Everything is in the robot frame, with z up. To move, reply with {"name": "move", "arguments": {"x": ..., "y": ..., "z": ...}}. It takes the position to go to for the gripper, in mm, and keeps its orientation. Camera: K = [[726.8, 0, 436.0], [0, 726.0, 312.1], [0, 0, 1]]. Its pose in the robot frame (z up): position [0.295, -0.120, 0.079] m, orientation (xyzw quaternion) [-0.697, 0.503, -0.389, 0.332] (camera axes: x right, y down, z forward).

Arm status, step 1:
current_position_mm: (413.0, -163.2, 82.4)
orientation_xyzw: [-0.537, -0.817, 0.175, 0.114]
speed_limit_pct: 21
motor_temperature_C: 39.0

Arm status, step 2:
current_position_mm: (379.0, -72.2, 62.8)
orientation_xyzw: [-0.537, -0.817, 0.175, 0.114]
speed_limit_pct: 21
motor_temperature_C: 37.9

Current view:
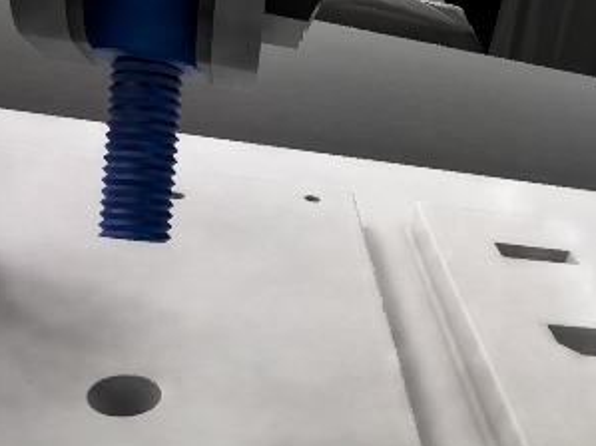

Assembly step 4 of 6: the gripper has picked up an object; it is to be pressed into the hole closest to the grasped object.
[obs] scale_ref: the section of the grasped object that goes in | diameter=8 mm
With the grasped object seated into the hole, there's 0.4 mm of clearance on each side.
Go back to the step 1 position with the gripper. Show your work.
Now at (379.0, -72.2, 62.8)
Move by (34.0, -91.0, 19.6)
x: 379.0 + 34.0 = 413.0
y: -72.2 - 91.0 = -163.2
z: 62.8 + 19.6 = 82.4
Final answer: {"name": "move", "arguments": {"x": 413.0, "y": -163.2, "z": 82.4}}
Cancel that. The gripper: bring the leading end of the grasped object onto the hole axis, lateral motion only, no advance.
{"name": "move", "arguments": {"x": 378.7, "y": -71.3, "z": 62.8}}
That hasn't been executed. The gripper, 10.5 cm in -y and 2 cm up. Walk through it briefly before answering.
Now at (379.0, -72.2, 62.8)
Move by (0.0, -105.0, 20.0)
x: 379.0 + 0.0 = 379.0
y: -72.2 - 105.0 = -177.2
z: 62.8 + 20.0 = 82.8
Final answer: {"name": "move", "arguments": {"x": 379.0, "y": -177.2, "z": 82.8}}
